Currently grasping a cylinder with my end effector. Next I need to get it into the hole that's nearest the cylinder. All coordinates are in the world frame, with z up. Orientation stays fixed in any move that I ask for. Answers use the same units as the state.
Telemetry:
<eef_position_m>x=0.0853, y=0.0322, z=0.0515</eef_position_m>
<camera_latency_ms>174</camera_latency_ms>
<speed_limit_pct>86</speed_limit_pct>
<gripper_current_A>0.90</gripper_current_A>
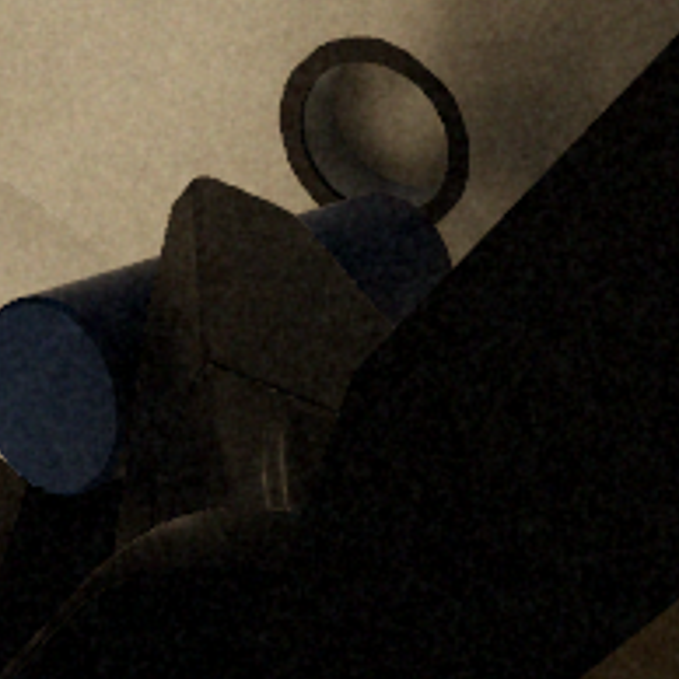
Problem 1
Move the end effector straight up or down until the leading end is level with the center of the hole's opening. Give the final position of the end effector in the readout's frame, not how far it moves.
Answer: x=0.0853, y=0.0322, z=0.0388
